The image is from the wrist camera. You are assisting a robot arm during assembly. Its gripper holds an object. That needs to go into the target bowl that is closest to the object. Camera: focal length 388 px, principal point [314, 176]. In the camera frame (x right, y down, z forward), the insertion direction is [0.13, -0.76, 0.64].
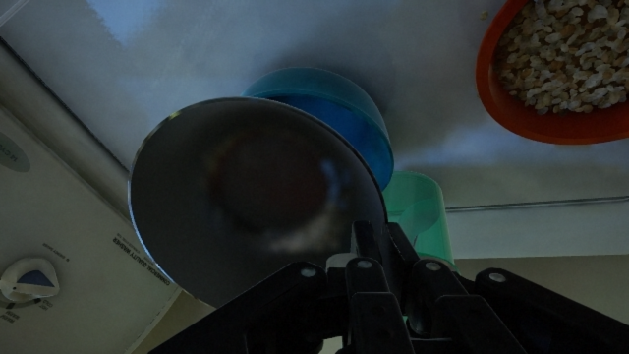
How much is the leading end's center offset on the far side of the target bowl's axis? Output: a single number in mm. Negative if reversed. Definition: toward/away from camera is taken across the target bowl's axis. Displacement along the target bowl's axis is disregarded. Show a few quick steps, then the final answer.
Leading end at [274, 181], target bowl at [304, 163]
Gap along the axis ≈ 26.0 mm
Pushed straight in, it lands at [282, 148]
Its miss has a component of 9.3 px towards the camera
Scale that way ≈ 1.08 px/mm
Offset = 9.3 / 1.08 = 8.6 mm
Answer: -8.6

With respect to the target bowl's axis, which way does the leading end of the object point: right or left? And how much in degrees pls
right, 4°

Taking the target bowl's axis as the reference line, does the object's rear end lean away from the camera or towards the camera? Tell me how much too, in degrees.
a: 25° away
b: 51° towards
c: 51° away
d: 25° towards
d

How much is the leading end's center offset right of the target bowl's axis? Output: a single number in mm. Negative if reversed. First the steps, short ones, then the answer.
Leading end at [274, 181], target bowl at [304, 163]
Gap along the axis ≈ 26.0 mm
Pushed straight in, it lands at [282, 148]
Its miss has a component of 24.8 px left
Scale that way ≈ 1.62 px/mm
Offset = 24.8 / 1.62 = 15.3 mm
Answer: -15.3

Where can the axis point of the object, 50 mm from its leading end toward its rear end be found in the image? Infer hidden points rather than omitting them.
[251, 227]

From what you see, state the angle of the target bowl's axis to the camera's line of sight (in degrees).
49°

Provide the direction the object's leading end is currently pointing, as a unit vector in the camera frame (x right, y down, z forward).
[0.11, -0.41, 0.91]

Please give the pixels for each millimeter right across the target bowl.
1.6

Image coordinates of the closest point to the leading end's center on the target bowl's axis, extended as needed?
[298, 195]
